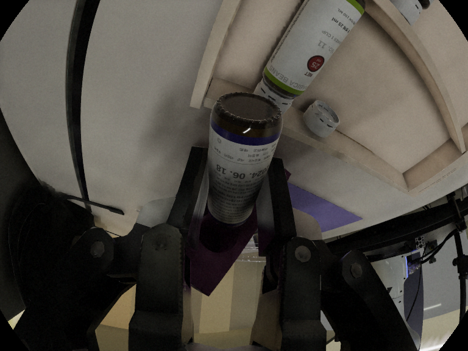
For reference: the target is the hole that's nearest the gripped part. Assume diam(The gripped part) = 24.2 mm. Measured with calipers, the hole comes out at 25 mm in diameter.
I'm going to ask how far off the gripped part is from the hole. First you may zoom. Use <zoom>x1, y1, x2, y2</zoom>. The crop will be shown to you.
<zoom>180, 40, 390, 250</zoom>
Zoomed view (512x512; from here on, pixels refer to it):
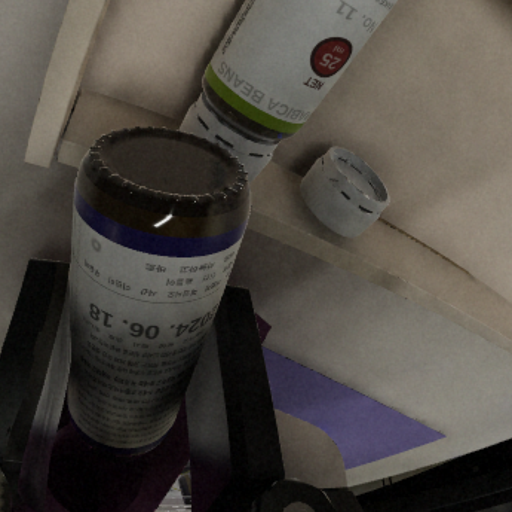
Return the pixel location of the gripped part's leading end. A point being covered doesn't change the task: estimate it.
[117, 428]
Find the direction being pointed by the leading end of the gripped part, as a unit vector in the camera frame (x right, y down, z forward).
[-0.12, 0.66, 0.75]
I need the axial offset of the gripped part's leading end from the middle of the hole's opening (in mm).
4.5
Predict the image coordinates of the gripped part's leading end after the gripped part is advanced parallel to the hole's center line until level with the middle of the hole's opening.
[111, 433]
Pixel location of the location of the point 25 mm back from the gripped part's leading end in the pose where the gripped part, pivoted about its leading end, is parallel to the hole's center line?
[157, 390]
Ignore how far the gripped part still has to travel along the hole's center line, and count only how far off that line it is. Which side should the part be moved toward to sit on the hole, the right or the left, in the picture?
left
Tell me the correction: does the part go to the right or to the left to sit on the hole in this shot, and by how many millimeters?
To the left, 4.2 millimeters
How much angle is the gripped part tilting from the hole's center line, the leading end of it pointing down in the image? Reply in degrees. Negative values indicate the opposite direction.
10.6
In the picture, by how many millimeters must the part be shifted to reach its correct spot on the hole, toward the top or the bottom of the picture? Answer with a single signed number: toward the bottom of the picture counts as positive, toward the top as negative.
+9.2 mm
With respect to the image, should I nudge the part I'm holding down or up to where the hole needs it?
down
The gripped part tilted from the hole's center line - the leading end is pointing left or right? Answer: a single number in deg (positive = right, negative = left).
12.7
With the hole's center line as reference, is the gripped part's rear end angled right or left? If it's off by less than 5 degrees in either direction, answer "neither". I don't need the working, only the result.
left
